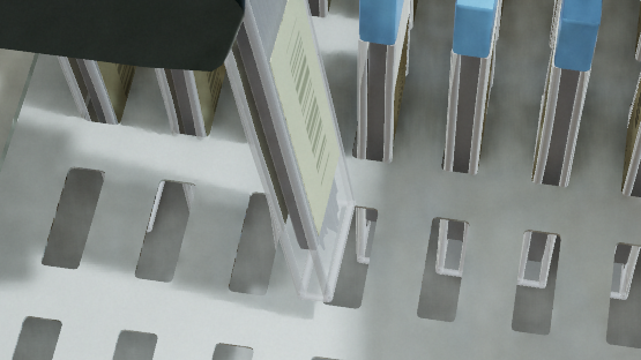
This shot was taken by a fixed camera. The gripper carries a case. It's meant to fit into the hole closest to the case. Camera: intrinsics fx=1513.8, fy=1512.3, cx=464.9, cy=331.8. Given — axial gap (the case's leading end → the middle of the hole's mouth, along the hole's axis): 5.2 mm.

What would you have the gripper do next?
Swing the case's upper end 6.6 degrees right and 4.6 degrees closer to the camera, pivoting on its leading end. Shift the case 3.4 mm right and 2.0 mm farther from the camera. Then slide it straight in.
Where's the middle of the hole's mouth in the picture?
(350,255)
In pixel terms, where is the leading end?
(327,250)
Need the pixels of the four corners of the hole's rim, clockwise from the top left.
(341,203), (379,208), (360,310), (320,304)
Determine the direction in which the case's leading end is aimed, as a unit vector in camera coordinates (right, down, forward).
[0.08, 0.51, 0.86]
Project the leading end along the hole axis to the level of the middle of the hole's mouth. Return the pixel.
(328,268)
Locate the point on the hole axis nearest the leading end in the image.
(350,238)
